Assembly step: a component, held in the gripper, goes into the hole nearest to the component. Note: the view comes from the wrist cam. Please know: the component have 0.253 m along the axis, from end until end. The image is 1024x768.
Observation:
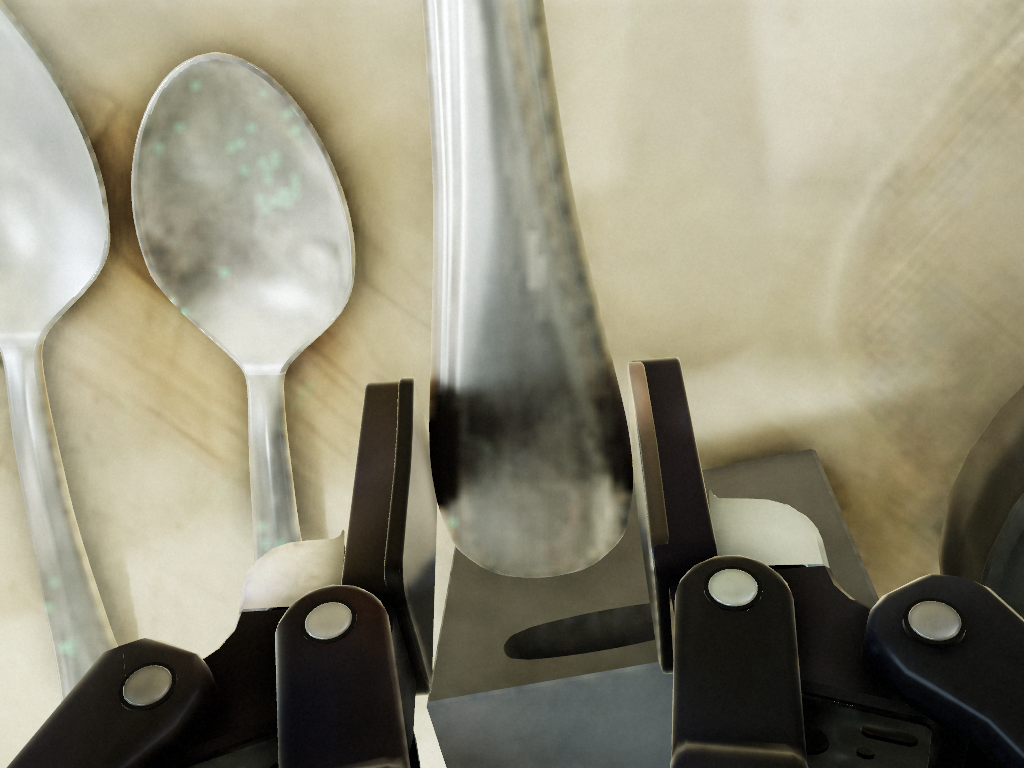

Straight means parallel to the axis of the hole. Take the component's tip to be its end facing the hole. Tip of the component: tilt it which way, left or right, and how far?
8° to the right

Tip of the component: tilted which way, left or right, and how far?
8° to the left

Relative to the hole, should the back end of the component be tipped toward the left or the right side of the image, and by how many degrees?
Toward the left side, 8 degrees

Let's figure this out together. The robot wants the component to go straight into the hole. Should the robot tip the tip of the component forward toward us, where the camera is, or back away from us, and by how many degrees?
Forward toward us, 5 degrees.

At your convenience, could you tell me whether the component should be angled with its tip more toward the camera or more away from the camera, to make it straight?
Toward

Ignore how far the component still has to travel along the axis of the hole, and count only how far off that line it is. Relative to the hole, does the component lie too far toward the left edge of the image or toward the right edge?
It lies too far toward the left edge.

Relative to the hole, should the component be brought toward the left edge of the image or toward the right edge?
It should be brought toward the right edge.

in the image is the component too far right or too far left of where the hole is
too far left

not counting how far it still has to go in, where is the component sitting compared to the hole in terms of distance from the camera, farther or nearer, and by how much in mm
nearer, 1.3 mm
